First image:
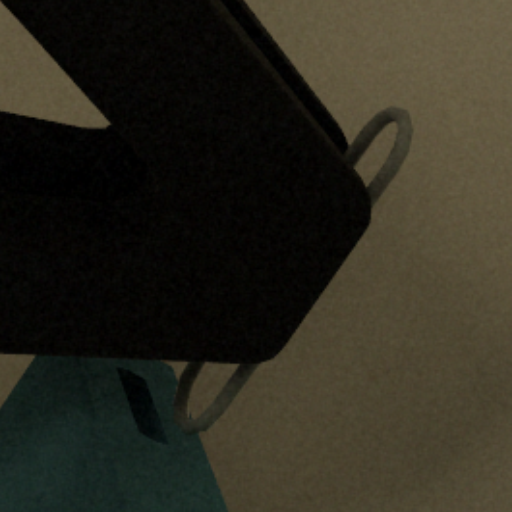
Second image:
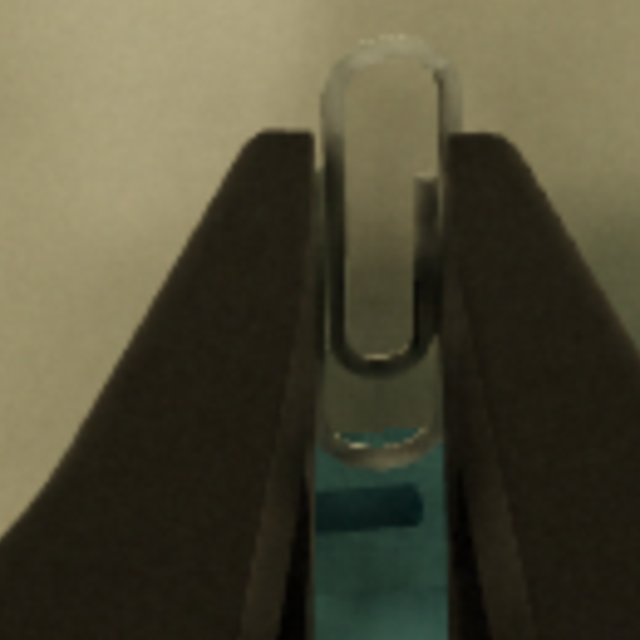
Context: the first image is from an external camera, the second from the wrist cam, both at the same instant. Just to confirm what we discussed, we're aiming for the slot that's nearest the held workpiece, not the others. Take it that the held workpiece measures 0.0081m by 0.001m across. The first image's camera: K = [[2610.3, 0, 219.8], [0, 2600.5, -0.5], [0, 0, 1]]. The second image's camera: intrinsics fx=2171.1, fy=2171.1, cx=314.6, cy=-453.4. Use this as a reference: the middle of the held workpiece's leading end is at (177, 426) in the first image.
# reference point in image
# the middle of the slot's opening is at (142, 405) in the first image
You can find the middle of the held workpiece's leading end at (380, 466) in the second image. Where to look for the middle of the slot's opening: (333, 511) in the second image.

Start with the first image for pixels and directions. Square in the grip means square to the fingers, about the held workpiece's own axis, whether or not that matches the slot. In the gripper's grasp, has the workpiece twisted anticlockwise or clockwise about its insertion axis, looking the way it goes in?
Anticlockwise
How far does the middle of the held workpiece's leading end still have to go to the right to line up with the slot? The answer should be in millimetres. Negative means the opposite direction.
-3.0
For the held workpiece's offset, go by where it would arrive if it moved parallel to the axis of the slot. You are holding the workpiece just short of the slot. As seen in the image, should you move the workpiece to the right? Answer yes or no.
No
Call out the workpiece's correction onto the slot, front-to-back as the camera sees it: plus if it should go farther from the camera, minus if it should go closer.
+1.6 mm
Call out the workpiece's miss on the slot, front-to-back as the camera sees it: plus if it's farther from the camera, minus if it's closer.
-1.6 mm
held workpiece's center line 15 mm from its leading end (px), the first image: (292, 265)
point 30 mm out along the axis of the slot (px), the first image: (369, 78)
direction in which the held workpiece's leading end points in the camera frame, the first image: [-0.55, 0.80, 0.22]
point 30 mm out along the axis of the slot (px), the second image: (326, 73)
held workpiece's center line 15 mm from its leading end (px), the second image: (380, 259)
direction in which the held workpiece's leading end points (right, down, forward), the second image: [0.01, 0.89, 0.45]
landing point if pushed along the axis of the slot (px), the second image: (380, 477)
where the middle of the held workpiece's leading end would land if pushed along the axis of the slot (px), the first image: (171, 435)
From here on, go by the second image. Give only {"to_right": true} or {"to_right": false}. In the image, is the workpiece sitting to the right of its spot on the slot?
{"to_right": true}
